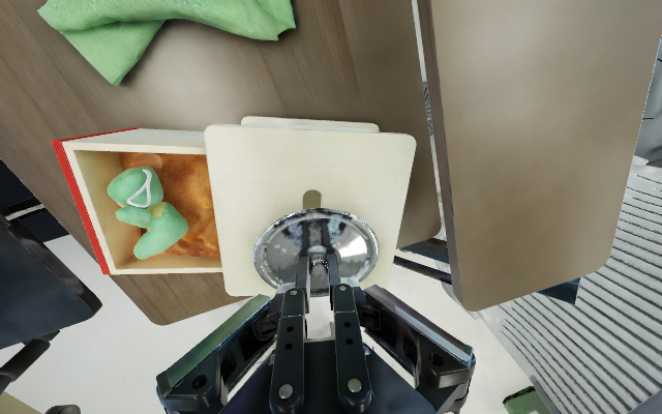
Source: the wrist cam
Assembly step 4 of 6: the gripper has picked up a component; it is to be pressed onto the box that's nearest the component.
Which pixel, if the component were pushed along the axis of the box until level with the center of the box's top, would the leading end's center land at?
[316, 247]
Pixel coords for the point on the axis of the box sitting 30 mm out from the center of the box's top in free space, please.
[314, 244]
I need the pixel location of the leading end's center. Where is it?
[317, 257]
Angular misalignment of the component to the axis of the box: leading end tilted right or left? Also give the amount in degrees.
1° right
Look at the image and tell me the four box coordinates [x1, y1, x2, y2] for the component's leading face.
[253, 207, 378, 295]
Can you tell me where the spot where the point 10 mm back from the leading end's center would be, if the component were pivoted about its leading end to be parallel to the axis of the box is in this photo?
[318, 265]
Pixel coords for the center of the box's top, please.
[312, 224]
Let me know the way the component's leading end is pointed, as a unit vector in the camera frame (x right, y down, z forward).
[-0.10, -0.58, 0.81]
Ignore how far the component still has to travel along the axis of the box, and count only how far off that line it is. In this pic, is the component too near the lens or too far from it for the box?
Too far
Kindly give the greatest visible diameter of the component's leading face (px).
126
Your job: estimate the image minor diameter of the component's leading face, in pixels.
87
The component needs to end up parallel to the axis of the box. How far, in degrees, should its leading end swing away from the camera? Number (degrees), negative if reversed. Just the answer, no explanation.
12
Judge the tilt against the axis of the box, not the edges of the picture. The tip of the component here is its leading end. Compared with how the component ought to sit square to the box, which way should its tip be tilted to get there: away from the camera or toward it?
Away from the camera
